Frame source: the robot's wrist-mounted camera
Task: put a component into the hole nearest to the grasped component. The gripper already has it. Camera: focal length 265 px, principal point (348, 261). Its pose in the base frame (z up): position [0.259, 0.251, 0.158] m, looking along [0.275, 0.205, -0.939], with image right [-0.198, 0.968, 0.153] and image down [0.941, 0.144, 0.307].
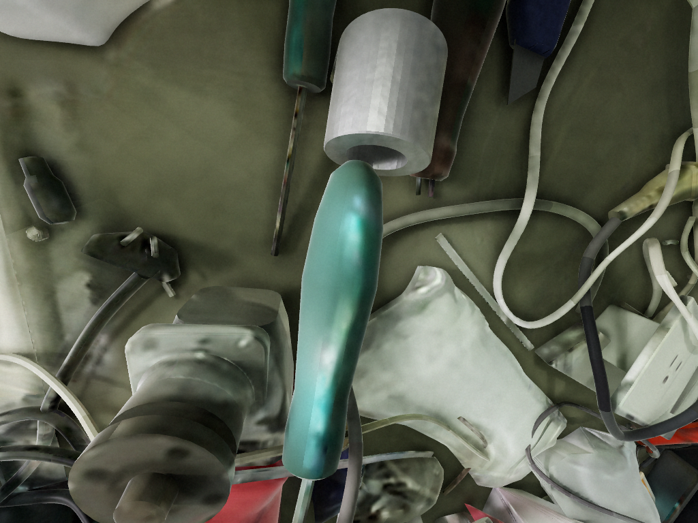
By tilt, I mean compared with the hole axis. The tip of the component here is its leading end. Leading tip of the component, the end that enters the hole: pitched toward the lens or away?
Away
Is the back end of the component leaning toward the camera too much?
Yes
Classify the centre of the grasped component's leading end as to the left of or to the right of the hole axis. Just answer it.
left
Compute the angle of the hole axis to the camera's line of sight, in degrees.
69
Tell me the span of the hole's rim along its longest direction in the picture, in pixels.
62
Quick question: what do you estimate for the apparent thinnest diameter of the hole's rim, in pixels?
24
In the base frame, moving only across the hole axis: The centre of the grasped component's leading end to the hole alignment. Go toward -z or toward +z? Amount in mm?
6.7 mm +z
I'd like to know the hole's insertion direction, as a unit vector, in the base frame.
[-0.96, 0.00, -0.26]
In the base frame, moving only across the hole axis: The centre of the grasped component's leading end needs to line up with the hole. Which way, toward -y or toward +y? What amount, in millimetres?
4.6 mm +y
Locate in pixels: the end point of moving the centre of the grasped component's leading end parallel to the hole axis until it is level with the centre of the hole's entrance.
(360, 161)
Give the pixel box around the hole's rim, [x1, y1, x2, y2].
[345, 144, 407, 169]
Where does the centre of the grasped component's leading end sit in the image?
(360, 165)
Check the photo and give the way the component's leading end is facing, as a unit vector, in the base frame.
[-0.91, 0.06, -0.42]
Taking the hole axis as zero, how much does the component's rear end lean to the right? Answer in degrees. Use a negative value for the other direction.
-1
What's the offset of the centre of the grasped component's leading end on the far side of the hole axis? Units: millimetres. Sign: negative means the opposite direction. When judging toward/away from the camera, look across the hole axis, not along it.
5.8
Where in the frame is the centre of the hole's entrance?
(376, 158)
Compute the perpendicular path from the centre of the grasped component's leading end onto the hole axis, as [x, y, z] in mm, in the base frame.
[-1.8, 4.6, 6.7]
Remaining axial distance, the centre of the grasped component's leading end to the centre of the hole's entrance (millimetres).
1.4 mm
